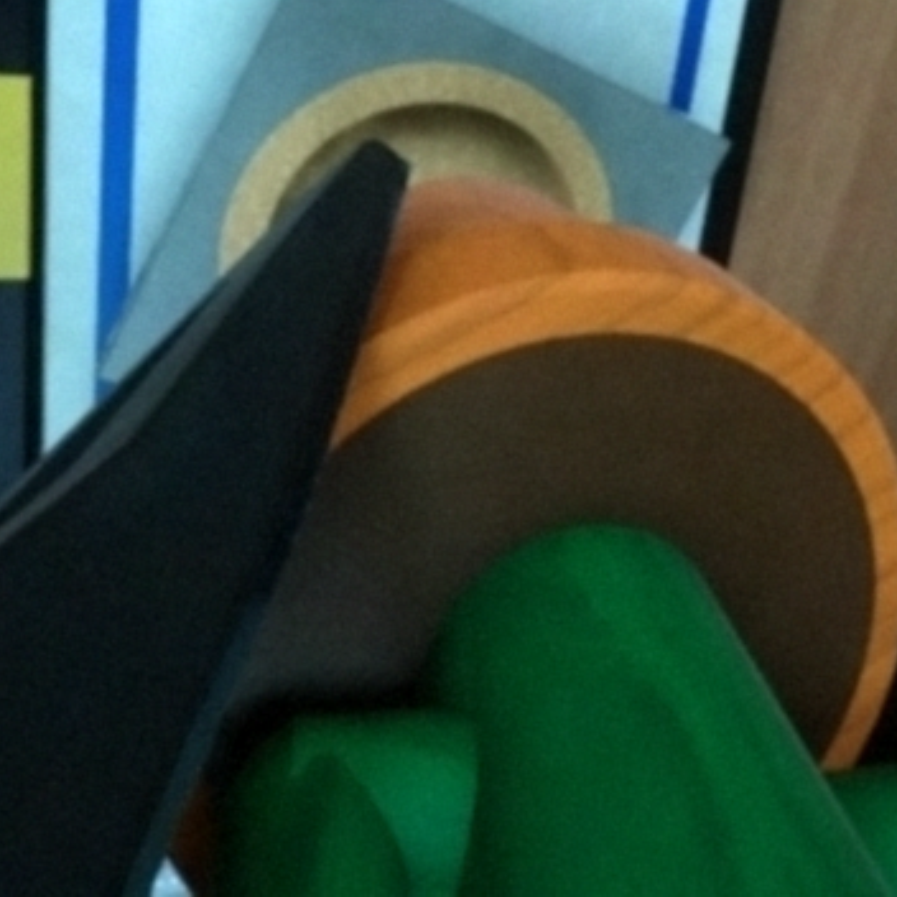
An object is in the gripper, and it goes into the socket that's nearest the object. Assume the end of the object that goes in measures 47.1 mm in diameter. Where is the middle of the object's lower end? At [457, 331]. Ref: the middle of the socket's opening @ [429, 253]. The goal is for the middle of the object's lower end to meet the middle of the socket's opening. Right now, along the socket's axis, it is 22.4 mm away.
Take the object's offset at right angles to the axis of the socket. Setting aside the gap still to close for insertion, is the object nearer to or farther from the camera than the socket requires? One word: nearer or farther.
farther
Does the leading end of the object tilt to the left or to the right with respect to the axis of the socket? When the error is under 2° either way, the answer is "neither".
neither
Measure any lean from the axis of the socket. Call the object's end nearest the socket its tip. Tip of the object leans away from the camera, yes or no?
Yes
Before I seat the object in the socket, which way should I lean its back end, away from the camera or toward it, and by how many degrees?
Away from the camera, by 7 degrees.
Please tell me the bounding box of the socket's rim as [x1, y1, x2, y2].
[264, 102, 577, 392]
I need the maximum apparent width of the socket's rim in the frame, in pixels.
321 px
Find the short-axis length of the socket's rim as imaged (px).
282 px
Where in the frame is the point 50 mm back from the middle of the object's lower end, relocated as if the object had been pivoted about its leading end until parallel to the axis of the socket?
[570, 657]
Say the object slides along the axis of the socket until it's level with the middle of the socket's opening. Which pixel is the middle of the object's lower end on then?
[432, 259]
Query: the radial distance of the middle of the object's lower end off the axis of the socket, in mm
1.2 mm
